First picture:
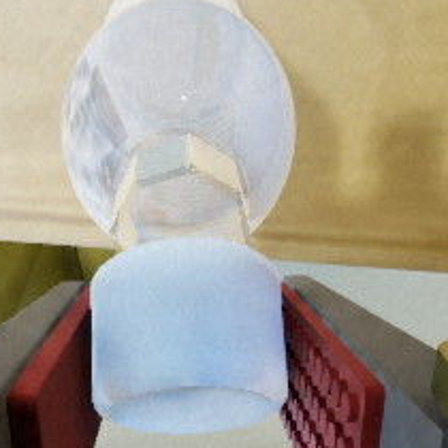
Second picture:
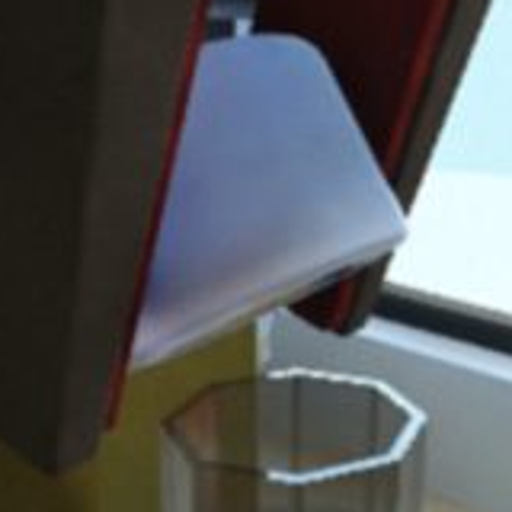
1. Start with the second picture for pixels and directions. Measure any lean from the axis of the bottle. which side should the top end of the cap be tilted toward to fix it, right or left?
right
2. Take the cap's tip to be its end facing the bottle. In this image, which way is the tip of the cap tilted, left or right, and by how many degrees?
Right, 26 degrees
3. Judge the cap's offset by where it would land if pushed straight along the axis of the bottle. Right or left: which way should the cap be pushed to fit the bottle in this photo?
It should be pushed to the right.
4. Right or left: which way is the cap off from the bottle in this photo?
It's off to the left.
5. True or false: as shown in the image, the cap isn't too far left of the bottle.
False
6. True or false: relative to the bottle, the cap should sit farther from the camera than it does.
False
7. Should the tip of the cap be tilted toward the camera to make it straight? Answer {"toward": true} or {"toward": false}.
{"toward": false}
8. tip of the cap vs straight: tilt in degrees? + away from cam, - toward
-20°
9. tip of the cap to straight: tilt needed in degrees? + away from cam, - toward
+20°
